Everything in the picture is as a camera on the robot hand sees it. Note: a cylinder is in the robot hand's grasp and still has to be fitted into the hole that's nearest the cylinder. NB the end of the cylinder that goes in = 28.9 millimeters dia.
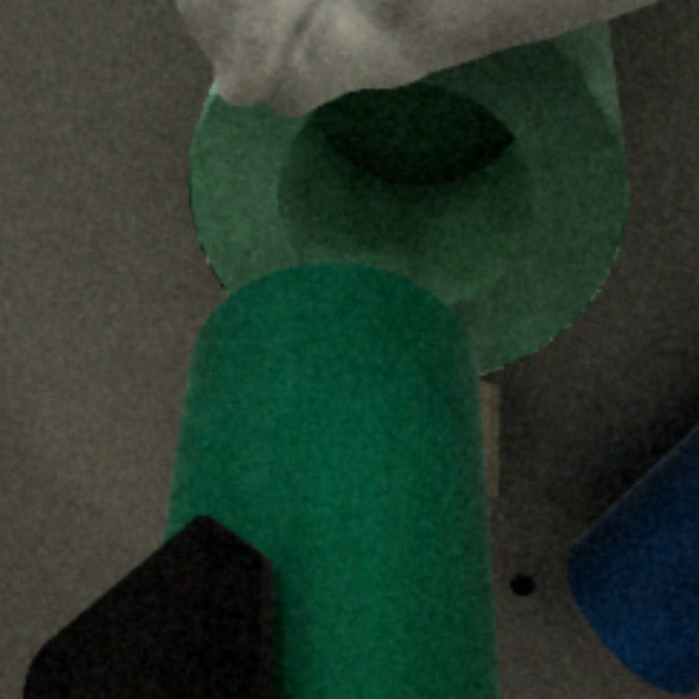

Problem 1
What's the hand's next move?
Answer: Swing the cylinder's rear end 4.7 degrees left and 6.7 degrees closer to the camera, pivoting on its leading end. Shift the cylinder 4.9 mm right and 2.6 mm closer to the camera. Then slide it straight in.
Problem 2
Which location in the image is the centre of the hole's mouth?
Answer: (405, 199)
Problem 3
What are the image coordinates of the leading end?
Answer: (333, 375)
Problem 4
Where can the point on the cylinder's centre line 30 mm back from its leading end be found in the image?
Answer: (325, 607)
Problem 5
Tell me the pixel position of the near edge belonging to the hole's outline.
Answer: (422, 83)
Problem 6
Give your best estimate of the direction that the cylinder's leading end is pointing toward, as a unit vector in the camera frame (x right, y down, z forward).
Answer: [0.04, -0.51, 0.86]
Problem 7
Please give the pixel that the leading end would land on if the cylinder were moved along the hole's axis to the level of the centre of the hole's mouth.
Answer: (360, 213)
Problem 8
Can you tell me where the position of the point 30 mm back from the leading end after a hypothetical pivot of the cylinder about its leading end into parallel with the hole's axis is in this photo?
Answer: (301, 573)
